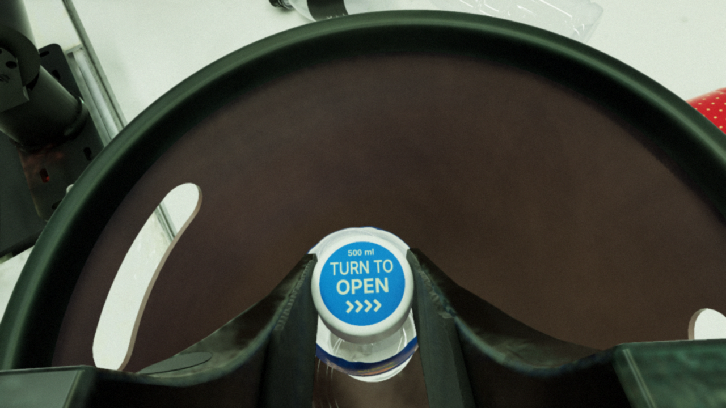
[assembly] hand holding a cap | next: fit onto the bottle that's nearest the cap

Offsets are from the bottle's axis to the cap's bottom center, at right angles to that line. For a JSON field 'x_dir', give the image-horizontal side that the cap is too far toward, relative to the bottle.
right

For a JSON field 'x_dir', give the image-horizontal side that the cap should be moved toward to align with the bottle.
left

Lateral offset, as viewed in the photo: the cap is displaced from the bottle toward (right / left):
Right

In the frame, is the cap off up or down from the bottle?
down

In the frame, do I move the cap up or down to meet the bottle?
up

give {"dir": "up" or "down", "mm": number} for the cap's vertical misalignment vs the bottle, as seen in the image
{"dir": "down", "mm": 10.8}
